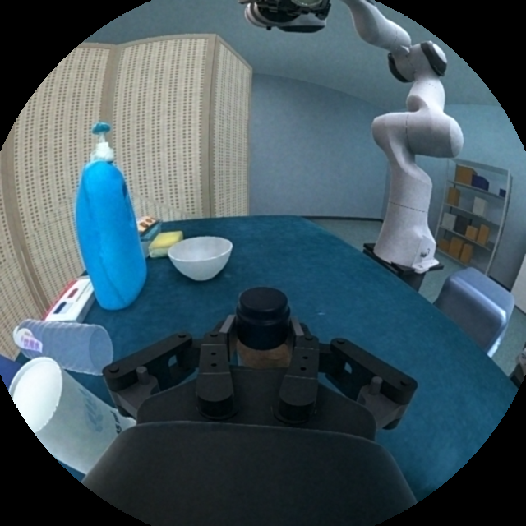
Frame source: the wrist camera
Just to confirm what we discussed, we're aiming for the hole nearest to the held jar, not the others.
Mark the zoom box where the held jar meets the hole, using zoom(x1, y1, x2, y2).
zoom(170, 260, 360, 450)
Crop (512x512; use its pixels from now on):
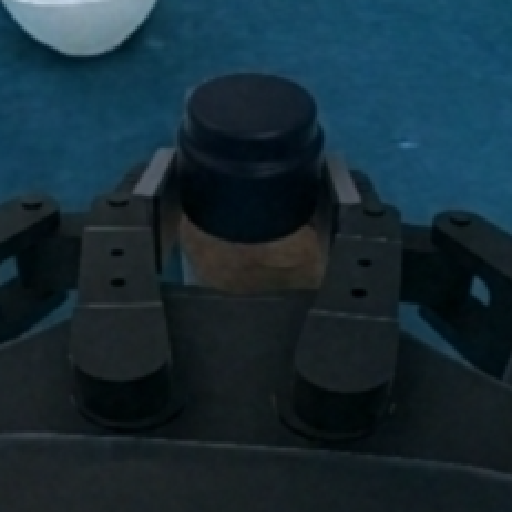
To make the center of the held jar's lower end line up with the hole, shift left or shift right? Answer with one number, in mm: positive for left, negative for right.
-11.1
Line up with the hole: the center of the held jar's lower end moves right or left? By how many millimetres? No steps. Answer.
right, 11.1 mm
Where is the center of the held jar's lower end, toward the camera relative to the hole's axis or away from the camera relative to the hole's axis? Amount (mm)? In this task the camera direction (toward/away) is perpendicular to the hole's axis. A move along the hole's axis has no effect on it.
toward, 20.6 mm
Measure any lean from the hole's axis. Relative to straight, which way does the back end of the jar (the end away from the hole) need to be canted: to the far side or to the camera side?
Camera side
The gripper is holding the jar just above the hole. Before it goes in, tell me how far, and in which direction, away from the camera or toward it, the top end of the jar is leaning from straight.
7 degrees, away from the camera
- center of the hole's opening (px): (281, 222)
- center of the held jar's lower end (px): (248, 200)
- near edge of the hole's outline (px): (279, 266)
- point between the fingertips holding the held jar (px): (248, 189)
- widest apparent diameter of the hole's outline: 113 px
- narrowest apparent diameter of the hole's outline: 83 px
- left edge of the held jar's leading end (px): (181, 195)
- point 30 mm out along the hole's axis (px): (286, 163)
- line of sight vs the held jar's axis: 50°
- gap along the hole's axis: 32.8 mm
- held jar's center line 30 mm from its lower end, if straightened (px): (250, 122)
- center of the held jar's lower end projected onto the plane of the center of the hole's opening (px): (246, 265)
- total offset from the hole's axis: 23.4 mm
